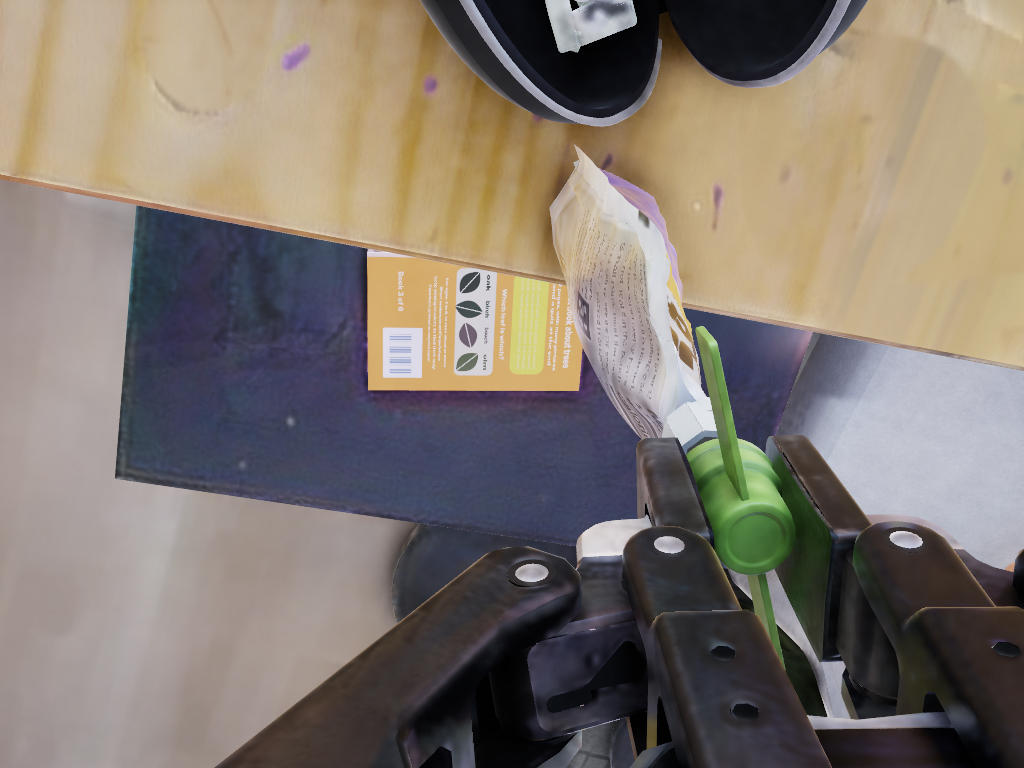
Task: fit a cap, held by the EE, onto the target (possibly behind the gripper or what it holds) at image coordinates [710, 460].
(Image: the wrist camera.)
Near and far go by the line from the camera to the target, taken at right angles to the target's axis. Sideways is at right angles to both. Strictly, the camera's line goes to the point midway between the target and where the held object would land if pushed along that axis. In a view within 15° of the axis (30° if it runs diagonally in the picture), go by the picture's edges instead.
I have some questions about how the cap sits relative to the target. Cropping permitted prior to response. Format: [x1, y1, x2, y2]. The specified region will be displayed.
[640, 390, 830, 580]
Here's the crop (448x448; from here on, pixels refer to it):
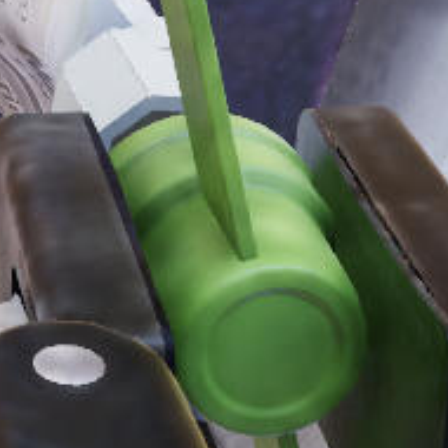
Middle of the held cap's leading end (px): (192, 223)
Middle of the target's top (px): (165, 165)
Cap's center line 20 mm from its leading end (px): (276, 355)
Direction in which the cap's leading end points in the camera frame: [-0.07, -0.33, 0.94]
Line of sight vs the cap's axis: 30°
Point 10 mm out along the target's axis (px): (202, 229)
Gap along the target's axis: 8.1 mm
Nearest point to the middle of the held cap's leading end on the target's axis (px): (195, 216)
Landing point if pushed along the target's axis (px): (162, 171)
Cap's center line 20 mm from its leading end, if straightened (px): (280, 372)
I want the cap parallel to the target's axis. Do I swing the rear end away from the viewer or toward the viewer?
Away
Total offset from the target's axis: 0.6 mm
